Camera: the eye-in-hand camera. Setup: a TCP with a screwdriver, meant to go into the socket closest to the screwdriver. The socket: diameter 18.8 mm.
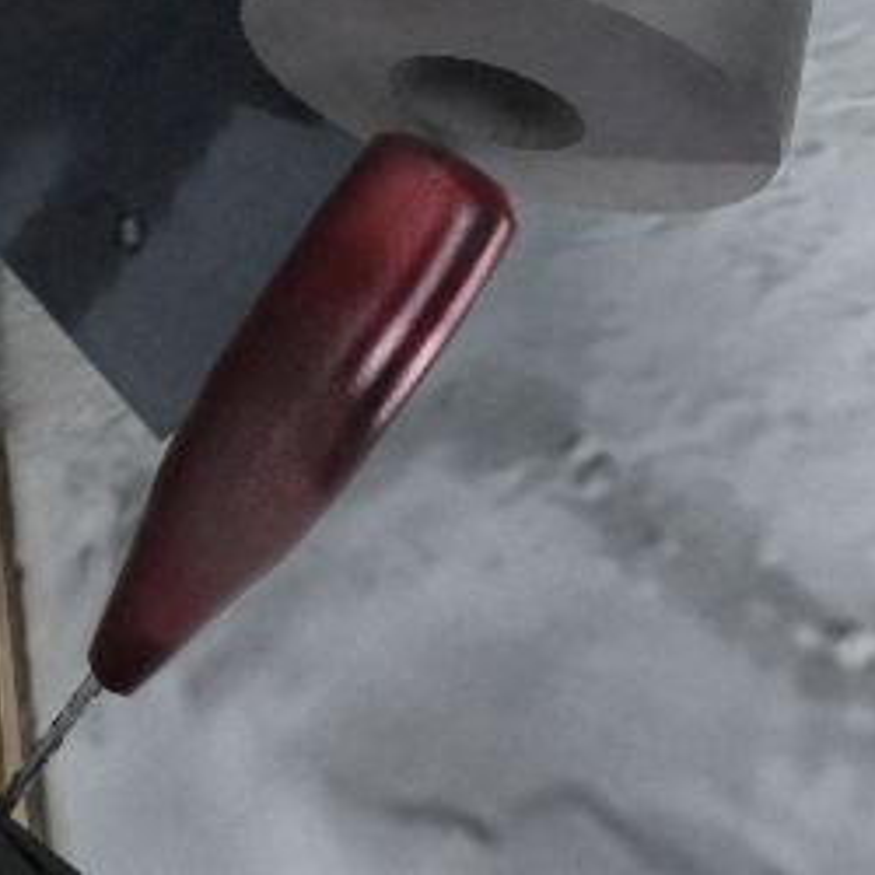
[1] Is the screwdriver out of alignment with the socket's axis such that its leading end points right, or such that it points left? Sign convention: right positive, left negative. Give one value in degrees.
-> 17

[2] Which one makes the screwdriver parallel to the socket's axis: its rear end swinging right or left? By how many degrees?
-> 17° right

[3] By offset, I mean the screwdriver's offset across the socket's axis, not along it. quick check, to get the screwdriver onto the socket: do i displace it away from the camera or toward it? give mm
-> toward the camera, 2.9 mm

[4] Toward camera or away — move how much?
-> 2.9 mm toward the camera.

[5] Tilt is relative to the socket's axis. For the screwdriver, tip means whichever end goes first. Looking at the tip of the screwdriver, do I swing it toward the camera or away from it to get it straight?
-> Away

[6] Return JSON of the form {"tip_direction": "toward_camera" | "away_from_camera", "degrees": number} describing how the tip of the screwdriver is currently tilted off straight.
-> {"tip_direction": "toward_camera", "degrees": 16}

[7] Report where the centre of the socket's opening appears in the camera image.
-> (482, 105)

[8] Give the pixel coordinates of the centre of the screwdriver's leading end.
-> (462, 159)

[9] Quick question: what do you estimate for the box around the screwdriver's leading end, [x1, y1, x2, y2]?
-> [400, 116, 525, 203]

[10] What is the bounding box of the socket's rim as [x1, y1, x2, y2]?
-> [387, 55, 586, 150]

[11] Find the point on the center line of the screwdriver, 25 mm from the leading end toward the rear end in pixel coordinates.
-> (312, 375)

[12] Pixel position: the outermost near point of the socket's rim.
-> (495, 65)

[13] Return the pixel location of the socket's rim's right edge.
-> (584, 137)

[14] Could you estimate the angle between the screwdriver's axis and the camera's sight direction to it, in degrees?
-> 88

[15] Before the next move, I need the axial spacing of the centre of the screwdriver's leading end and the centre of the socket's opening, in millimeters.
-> 4.7

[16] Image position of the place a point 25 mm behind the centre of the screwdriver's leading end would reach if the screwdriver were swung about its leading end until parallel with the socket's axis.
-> (379, 425)

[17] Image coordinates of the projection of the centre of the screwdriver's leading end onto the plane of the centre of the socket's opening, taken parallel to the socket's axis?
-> (475, 115)
